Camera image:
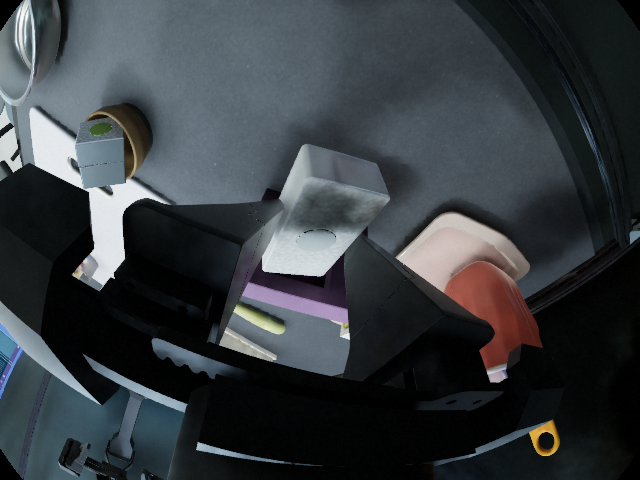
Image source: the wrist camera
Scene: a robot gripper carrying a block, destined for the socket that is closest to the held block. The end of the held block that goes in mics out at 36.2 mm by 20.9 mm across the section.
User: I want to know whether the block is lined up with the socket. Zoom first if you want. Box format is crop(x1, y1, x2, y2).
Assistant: crop(210, 110, 470, 370)
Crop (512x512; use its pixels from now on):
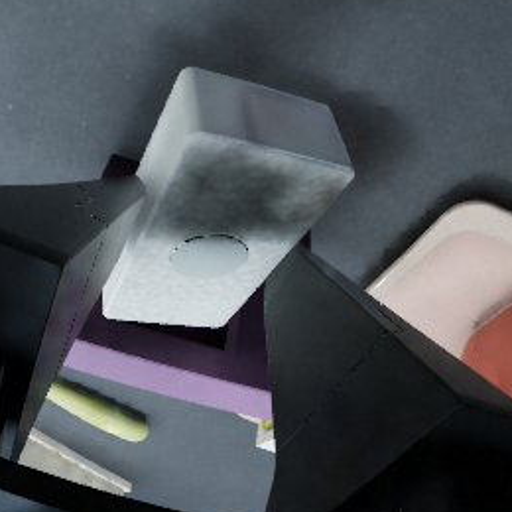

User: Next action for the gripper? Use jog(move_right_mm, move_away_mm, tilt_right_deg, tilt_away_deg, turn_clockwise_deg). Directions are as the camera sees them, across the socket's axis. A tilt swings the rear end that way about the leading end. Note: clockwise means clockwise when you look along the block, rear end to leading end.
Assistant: jog(5.8, 8.3, -7, 4, 17)

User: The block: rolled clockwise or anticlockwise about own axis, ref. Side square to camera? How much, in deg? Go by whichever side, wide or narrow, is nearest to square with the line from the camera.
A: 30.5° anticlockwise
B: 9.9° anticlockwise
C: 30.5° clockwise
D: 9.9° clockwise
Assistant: A

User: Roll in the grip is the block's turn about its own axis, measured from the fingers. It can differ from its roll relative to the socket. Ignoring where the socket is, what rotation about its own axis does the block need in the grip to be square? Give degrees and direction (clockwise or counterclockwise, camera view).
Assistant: 16.6° clockwise

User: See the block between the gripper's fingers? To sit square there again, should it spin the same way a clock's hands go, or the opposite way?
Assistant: It should spin the same way as a clock's hands, by 16.6°.
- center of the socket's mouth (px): (178, 302)
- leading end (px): (161, 293)
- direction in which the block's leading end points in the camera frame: [-0.39, 0.55, 0.74]
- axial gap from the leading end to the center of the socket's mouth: 12.1 mm
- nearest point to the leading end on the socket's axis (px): (187, 279)
